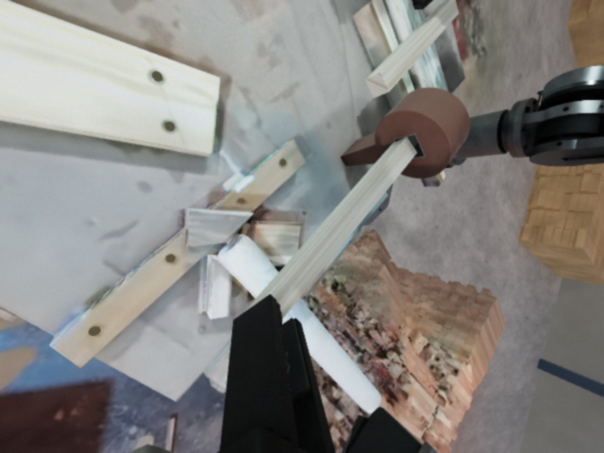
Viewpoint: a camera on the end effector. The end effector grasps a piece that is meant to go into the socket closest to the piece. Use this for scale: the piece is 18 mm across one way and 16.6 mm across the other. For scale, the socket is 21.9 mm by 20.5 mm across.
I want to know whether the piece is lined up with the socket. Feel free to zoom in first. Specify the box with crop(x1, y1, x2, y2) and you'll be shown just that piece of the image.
crop(360, 110, 460, 210)
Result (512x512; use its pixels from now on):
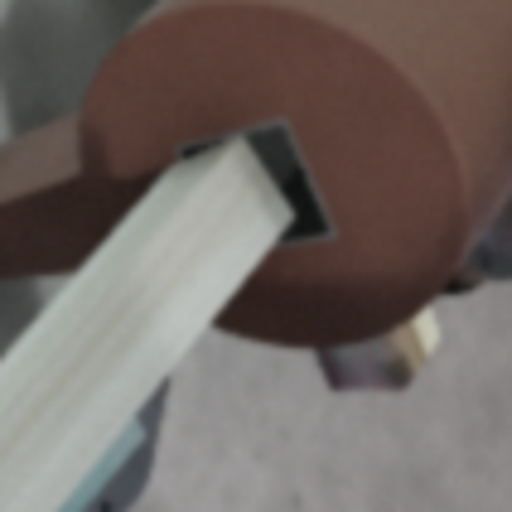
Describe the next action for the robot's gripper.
Roll the piece 9.8° clockwise, as seen from its tail end. Move the piece 3 mm right and 3 mm to the near side. Then slide it straight in.
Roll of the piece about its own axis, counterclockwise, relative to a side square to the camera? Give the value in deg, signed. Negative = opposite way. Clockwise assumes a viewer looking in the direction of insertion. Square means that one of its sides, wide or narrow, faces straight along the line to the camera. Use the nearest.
-22.8
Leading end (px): (232, 190)
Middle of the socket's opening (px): (254, 191)
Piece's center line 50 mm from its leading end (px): (81, 368)
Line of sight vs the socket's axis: 43.8°
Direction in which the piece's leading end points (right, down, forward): [0.64, -0.70, 0.33]
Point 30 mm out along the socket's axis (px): (165, 296)
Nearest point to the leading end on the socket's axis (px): (253, 192)
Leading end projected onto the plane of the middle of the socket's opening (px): (233, 189)
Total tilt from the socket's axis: 0.1°
